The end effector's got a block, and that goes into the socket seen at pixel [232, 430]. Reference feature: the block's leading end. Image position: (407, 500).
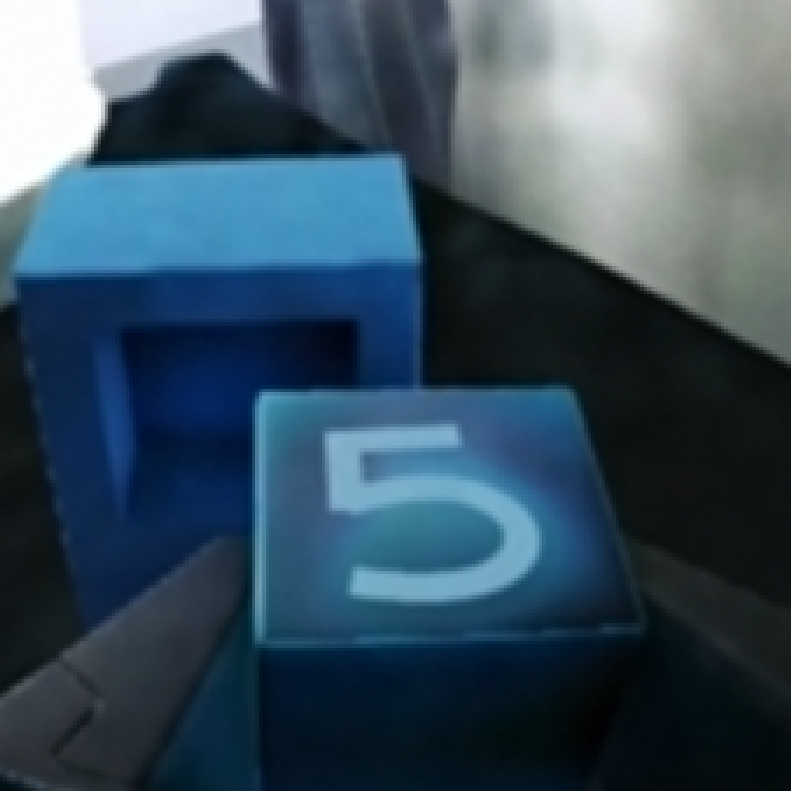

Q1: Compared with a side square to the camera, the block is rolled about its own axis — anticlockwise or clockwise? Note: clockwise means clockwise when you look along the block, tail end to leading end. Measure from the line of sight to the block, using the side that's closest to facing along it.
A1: Clockwise
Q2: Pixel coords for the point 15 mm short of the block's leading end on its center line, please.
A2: (422, 613)
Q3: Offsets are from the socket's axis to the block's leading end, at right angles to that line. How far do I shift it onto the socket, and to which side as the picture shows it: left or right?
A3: 20 mm to the left
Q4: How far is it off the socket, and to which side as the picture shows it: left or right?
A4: 20 mm to the right
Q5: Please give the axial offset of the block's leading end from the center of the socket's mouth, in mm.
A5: 27
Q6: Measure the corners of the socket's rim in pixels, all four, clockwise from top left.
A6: (88, 325), (359, 317), (360, 522), (121, 527)
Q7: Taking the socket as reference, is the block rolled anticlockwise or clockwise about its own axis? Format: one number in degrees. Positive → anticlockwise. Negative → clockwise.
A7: -2
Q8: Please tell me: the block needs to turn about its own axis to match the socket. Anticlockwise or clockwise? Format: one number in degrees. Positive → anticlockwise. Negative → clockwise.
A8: 2
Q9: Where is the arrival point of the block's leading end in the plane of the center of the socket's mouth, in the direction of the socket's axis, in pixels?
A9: (390, 355)
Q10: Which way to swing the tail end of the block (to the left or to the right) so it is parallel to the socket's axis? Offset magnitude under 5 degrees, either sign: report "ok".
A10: ok
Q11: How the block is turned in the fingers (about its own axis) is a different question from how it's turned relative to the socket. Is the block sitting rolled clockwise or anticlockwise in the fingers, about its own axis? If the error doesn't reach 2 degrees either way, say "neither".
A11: neither
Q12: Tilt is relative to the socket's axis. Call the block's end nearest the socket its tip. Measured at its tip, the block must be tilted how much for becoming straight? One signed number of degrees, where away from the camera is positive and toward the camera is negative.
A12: +4°
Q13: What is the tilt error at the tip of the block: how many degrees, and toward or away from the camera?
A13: 4° toward the camera
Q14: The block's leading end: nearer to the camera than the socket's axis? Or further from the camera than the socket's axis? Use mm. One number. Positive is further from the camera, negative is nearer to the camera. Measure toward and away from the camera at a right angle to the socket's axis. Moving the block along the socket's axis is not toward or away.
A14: -11
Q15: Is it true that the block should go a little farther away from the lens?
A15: Yes
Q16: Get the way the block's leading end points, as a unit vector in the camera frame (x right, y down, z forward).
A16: [-0.01, -0.58, 0.82]
